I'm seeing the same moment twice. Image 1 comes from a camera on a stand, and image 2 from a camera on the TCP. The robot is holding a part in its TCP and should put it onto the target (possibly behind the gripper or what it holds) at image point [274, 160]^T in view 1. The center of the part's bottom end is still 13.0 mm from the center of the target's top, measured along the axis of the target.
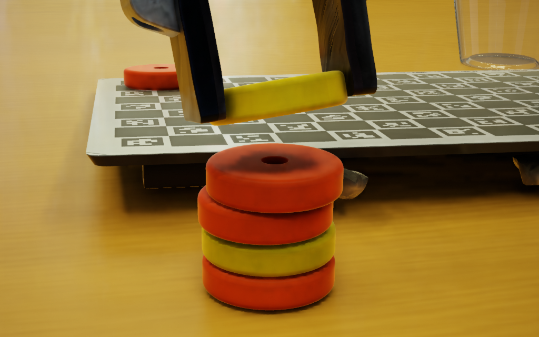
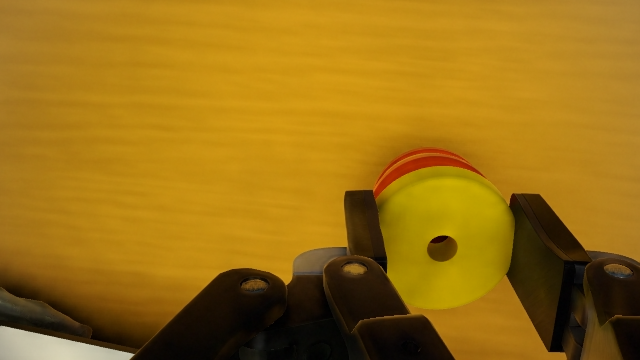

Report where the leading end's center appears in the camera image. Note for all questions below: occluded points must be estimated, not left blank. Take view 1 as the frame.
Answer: [279, 115]

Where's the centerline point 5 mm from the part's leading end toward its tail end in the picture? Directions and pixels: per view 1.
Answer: [276, 96]

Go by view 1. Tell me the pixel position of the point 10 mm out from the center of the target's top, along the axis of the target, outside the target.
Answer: [275, 124]

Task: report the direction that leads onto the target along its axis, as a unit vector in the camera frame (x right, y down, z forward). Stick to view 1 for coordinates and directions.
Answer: [-0.01, 0.96, 0.30]

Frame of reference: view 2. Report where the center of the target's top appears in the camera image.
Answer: [434, 224]

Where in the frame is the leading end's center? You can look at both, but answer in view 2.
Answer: [436, 230]

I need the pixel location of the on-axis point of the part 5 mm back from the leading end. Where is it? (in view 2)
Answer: [439, 240]

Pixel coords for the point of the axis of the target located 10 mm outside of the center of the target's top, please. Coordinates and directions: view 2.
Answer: [437, 233]

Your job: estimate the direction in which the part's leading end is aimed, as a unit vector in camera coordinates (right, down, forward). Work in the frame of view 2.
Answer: [-0.01, -0.42, 0.91]

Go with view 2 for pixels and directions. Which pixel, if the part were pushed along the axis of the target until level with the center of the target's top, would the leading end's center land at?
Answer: [432, 219]

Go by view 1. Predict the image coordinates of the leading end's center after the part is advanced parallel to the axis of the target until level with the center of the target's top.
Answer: [278, 161]

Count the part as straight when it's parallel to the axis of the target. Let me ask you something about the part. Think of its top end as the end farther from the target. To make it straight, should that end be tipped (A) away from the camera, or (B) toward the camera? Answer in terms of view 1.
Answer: B

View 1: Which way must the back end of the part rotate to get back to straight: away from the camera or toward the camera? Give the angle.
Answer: Toward the camera, 13°

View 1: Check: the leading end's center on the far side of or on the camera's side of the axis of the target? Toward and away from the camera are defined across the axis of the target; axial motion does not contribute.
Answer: Camera's side

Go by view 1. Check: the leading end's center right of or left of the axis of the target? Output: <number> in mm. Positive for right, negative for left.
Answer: 1.1

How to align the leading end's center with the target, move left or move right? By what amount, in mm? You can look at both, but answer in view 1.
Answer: Left, 1.1 mm

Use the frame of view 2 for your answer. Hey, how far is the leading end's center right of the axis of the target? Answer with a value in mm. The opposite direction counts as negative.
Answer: -0.7

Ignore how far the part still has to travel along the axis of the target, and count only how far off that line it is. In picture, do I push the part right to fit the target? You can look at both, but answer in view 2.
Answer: Yes
